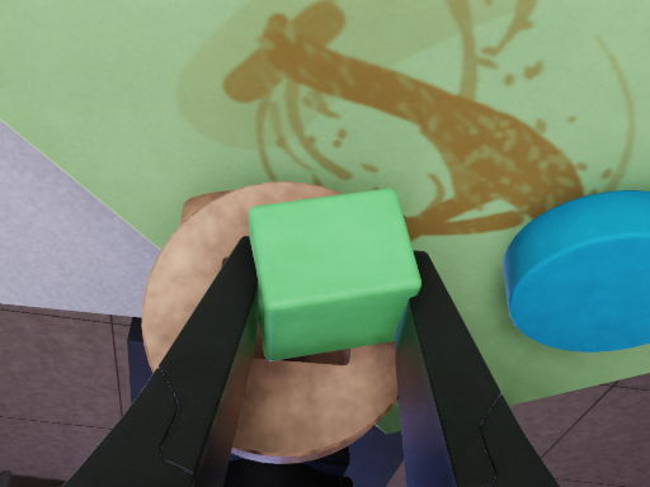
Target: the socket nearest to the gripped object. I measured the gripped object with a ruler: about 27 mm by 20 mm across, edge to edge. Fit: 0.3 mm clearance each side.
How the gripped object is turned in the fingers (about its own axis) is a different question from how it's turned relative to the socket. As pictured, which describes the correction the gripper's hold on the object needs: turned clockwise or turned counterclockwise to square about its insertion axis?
It needs to be turned clockwise.

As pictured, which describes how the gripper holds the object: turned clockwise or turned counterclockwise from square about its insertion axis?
It's held turned counterclockwise from square.

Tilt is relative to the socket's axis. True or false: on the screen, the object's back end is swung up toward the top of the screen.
True

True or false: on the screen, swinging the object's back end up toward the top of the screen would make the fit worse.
True

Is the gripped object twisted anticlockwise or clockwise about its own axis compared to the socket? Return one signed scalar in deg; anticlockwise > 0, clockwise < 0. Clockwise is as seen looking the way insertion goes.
15

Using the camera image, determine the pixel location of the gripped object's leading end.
x=323, y=306

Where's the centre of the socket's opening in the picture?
x=284, y=310

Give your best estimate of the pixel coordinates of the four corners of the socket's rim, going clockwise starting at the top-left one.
x=222, y=256, x=355, y=267, x=349, y=366, x=210, y=354

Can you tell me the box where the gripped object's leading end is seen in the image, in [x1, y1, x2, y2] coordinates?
[249, 253, 400, 364]

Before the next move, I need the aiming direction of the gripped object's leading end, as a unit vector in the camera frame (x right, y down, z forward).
[-0.07, 0.47, 0.88]
